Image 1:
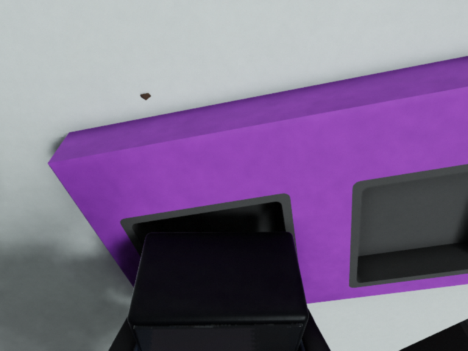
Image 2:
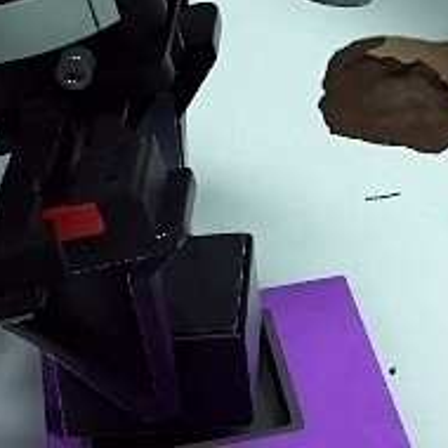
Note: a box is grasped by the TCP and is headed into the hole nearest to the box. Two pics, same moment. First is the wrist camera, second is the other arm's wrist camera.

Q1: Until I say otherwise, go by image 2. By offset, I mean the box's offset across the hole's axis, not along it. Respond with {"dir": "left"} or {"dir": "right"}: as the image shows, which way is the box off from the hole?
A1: {"dir": "left"}
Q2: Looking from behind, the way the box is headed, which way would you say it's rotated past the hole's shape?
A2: Clockwise.
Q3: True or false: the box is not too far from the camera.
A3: False
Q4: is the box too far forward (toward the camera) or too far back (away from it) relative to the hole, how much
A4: too far back, 1.0 mm
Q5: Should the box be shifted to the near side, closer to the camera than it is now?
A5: Yes
